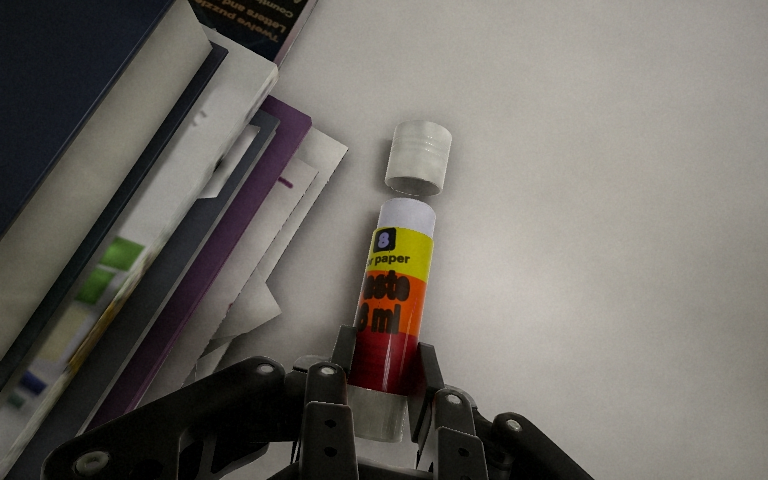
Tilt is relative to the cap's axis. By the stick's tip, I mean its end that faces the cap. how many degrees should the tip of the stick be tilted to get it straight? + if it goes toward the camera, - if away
+9°
